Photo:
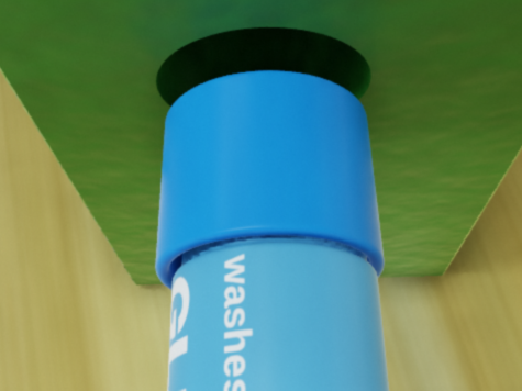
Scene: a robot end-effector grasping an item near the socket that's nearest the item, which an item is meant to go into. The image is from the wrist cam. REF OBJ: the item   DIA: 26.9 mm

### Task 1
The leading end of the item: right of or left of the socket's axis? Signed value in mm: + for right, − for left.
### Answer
+0.1
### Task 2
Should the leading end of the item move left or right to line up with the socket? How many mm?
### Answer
0.1 mm left
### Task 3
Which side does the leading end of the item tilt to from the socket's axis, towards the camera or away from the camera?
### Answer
Away
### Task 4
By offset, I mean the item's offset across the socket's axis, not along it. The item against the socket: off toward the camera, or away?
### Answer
away
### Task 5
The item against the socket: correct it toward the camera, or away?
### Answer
toward the camera
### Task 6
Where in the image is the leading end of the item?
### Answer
[265, 123]
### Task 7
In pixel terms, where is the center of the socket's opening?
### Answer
[263, 84]
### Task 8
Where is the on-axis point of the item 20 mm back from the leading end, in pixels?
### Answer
[269, 269]
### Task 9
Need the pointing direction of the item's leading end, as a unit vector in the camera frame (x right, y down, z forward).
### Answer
[-0.01, -0.83, 0.56]
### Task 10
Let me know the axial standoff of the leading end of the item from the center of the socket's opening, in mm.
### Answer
4.4
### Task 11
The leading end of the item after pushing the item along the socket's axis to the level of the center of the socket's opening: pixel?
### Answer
[264, 93]
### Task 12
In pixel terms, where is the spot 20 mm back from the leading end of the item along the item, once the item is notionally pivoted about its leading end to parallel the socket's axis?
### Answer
[270, 273]
